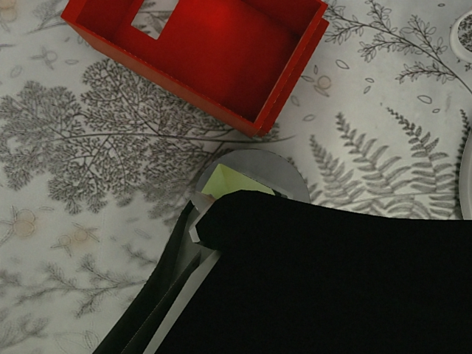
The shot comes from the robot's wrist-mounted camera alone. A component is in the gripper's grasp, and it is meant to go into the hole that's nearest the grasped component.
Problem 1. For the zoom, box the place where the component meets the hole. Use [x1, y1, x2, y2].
[150, 110, 370, 330]
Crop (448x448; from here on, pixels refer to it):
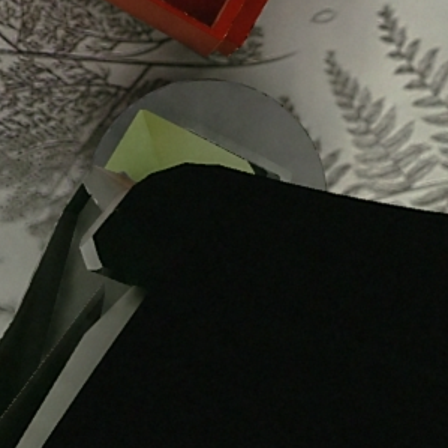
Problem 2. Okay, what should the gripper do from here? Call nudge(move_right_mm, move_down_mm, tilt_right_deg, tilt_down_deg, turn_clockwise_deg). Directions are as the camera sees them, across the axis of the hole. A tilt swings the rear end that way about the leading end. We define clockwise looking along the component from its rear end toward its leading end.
nudge(11.0, 6.0, -7, -23, -2)
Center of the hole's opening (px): [207, 201]
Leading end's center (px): [163, 185]
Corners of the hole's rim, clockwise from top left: [184, 125], [282, 177], [231, 276], [132, 225]
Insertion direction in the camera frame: [-0.05, -0.03, 1.00]
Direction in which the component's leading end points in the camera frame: [-0.17, -0.41, 0.90]
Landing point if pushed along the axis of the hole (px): [160, 175]
